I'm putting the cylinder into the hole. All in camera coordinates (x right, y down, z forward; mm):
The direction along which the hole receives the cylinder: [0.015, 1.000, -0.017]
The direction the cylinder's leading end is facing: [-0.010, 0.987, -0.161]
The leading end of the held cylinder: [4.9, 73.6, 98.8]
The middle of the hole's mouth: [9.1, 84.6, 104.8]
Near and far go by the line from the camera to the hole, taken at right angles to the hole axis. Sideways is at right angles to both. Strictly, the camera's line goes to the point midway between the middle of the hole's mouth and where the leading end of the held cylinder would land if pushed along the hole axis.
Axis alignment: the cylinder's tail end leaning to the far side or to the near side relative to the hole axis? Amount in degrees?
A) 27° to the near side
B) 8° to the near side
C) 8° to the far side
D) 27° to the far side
C

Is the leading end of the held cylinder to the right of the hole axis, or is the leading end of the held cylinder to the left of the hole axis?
left

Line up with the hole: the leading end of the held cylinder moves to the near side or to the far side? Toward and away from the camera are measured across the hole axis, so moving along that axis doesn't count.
far side

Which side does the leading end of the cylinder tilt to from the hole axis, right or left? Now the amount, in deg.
left, 1°
